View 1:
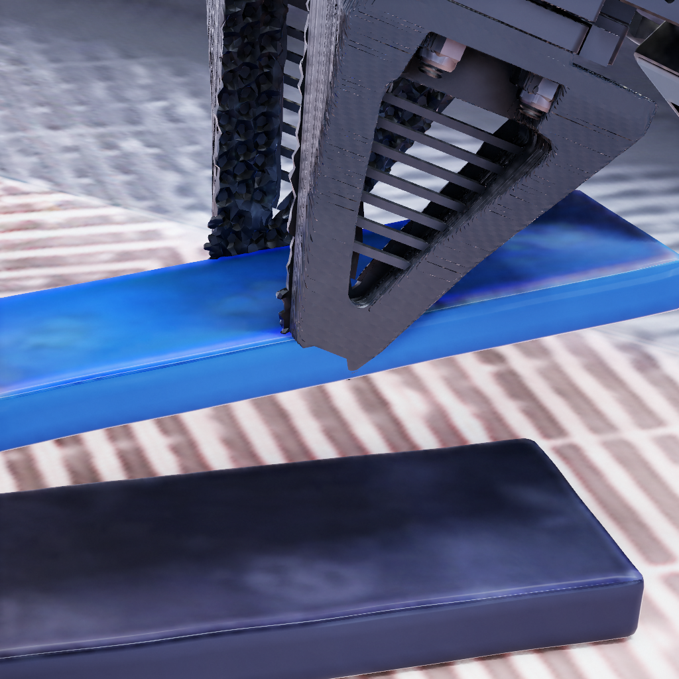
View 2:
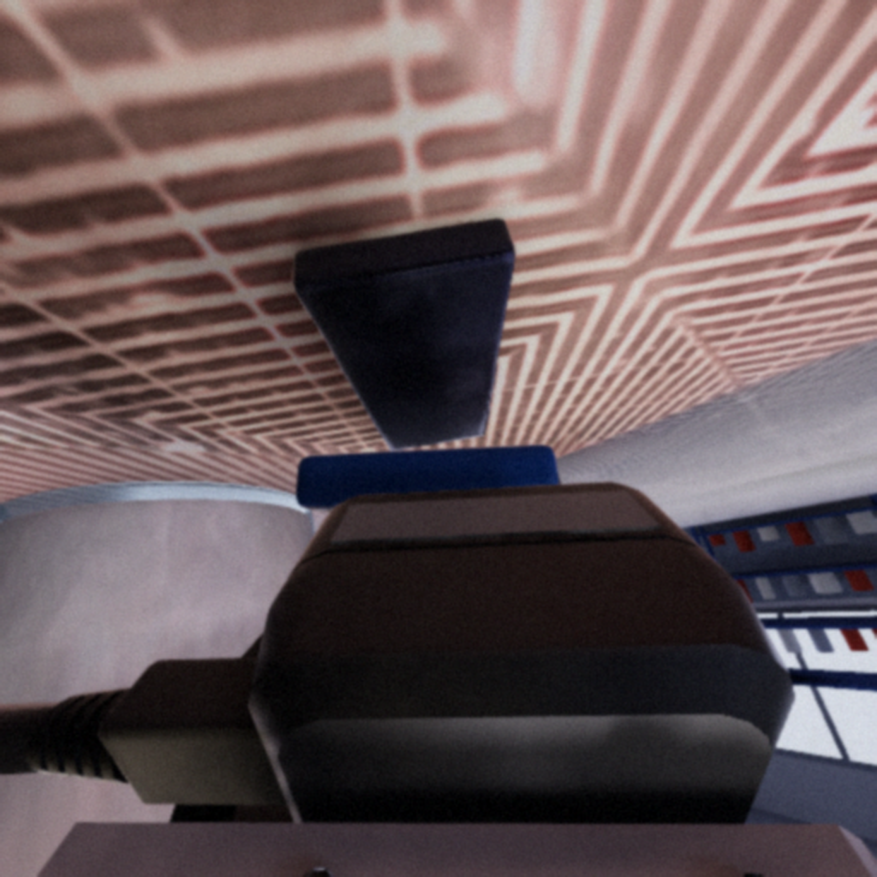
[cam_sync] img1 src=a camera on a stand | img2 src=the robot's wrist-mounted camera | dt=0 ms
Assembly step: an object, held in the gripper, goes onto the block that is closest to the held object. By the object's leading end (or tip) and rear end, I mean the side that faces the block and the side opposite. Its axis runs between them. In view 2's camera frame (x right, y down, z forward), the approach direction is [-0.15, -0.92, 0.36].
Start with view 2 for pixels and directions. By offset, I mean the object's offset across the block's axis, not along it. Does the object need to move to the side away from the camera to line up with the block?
Yes
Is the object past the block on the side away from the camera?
No
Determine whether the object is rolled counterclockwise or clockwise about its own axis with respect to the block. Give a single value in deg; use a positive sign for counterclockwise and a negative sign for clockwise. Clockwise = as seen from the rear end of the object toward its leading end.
1
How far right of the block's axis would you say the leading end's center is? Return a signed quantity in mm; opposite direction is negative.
-1
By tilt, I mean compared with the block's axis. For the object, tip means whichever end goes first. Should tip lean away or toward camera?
away
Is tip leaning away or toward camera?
toward
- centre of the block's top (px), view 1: [278, 536]
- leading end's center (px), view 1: [310, 337]
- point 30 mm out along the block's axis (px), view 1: [285, 410]
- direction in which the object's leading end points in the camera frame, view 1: [0.09, 0.93, 0.36]
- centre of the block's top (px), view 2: [428, 393]
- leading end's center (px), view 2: [441, 486]
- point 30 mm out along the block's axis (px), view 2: [437, 452]
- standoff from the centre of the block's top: 46 mm
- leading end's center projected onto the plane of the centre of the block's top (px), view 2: [426, 388]
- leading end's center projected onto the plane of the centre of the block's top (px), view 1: [297, 533]
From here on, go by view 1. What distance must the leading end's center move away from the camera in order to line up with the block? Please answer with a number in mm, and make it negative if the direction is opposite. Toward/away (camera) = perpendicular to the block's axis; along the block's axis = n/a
-2
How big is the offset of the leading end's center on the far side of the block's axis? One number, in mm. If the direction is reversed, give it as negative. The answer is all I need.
2
